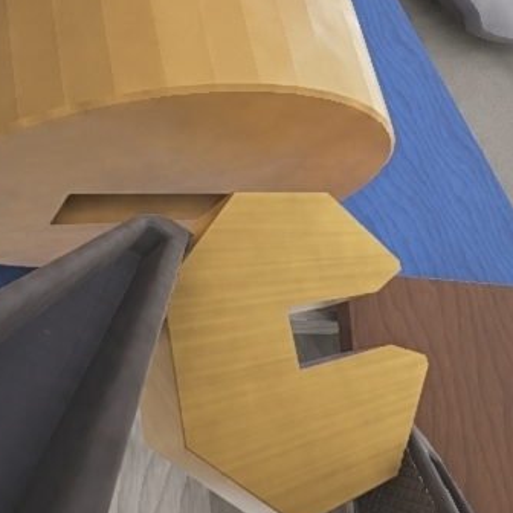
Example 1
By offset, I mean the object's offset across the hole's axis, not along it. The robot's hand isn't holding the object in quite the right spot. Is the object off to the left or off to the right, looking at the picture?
It's off to the right.
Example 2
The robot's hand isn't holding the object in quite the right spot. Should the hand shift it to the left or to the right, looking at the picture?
It should shift it to the left.
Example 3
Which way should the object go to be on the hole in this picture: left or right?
left
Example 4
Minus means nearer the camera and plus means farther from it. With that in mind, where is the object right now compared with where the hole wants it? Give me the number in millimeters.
-15.4 mm
